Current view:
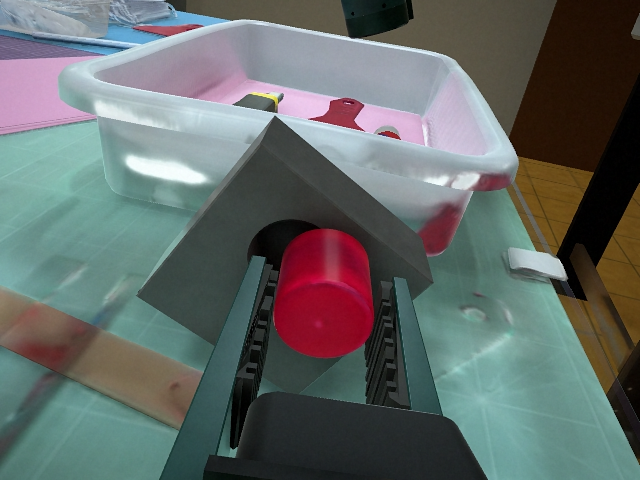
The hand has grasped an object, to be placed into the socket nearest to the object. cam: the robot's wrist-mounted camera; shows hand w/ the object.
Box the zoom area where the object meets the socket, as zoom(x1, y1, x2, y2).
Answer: zoom(180, 70, 490, 380)
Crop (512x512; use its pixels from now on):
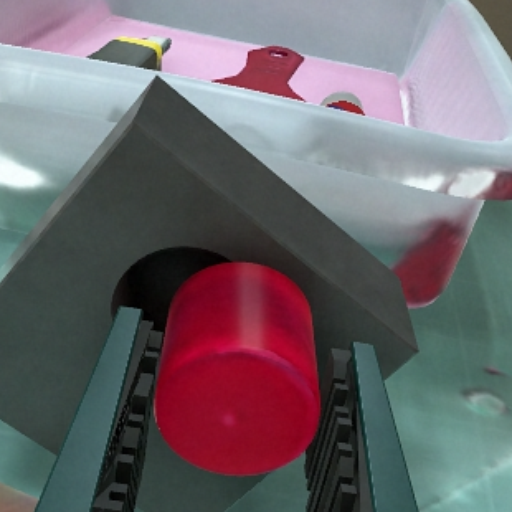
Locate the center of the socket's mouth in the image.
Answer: x=185, y=313
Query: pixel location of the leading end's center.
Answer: x=239, y=321
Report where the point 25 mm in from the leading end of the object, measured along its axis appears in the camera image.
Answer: x=233, y=405
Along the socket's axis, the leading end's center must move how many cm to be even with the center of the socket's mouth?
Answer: 0.2 cm
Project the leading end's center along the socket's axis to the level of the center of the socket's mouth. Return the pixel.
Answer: x=240, y=317
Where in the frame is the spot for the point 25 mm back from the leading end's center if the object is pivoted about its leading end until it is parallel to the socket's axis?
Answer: x=232, y=398
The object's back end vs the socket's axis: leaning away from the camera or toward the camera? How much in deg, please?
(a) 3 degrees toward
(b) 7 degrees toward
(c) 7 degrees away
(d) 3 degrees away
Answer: d
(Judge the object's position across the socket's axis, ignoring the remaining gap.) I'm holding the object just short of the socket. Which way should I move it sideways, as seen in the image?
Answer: Left.
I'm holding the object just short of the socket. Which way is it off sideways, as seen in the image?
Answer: Right.
